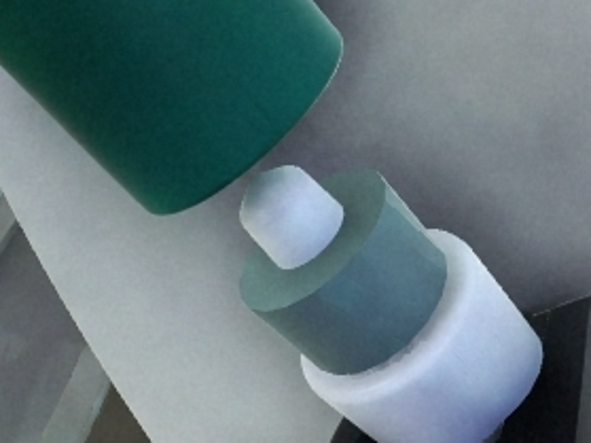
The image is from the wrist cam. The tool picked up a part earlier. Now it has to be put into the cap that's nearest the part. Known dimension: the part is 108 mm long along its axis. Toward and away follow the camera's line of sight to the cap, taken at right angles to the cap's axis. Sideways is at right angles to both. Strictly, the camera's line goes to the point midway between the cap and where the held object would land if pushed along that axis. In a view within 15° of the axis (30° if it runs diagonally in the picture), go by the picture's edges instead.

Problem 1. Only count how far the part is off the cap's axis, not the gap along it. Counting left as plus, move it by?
-2.3 mm
